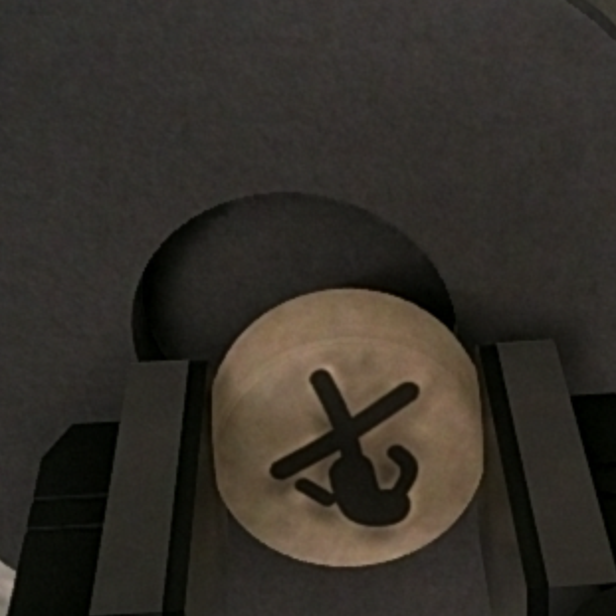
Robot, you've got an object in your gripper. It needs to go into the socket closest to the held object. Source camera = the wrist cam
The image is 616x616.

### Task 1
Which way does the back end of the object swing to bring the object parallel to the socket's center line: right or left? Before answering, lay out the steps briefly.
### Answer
Leading end at (346, 396)
10 mm back along its center line: (349, 458)
If it were straight, that would be at (339, 462)
The difference has a component of 9.3 px right
At about 11.54 px/mm, that's 9.3 / 11.54 = 0.8 mm
Its back end leans asin(0.8 / 10) = 5° that way, so its leading end points left
Final answer: left

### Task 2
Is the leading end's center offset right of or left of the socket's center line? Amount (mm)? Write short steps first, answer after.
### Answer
Leading end at (346, 396), socket at (294, 336)
Gap along the axis ≈ 4.1 mm
Pushed straight in, it lands at (348, 371)
Its miss has a component of 57.9 px right
Scale that way ≈ 10.83 px/mm
Offset = 57.9 / 10.83 = 5.3 mm
Final answer: right, 5.3 mm

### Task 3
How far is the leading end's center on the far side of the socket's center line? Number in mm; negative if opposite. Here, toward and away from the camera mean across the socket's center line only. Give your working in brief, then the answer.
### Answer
Leading end at (346, 396), socket at (294, 336)
Gap along the axis ≈ 4.1 mm
Pushed straight in, it lands at (348, 371)
Its miss has a component of 28.6 px away from the camera
Scale that way ≈ 8.99 px/mm
Offset = 28.6 / 8.99 = 3.2 mm
Final answer: 3.2

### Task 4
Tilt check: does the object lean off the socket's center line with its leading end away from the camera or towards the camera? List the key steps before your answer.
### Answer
If it were straight, the object would be seen about 35° from end-on
It's seen about 32° from end-on
Its back end leans 35 - 32 = 3° towards the camera, so its leading end points away from the camera
Final answer: away
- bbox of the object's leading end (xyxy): [214, 282, 475, 503]
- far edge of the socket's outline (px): (280, 465)
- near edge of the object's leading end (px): (360, 282)
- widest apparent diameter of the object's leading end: 262 px
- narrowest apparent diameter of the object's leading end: 220 px
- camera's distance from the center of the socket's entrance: 16.9 cm
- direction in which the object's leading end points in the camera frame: [-0.08, -0.52, 0.85]
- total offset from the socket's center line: 6.2 mm
